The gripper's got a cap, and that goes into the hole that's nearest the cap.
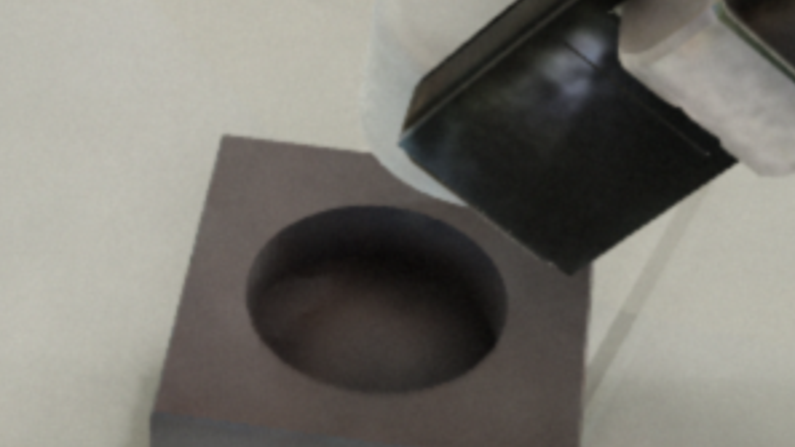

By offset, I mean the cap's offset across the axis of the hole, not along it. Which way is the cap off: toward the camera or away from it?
Away from the camera, 6 mm.
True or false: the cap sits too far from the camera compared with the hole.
True
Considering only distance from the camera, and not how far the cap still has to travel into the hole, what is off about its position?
It is too far from the camera
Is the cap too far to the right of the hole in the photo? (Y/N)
Y
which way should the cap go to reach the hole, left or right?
left
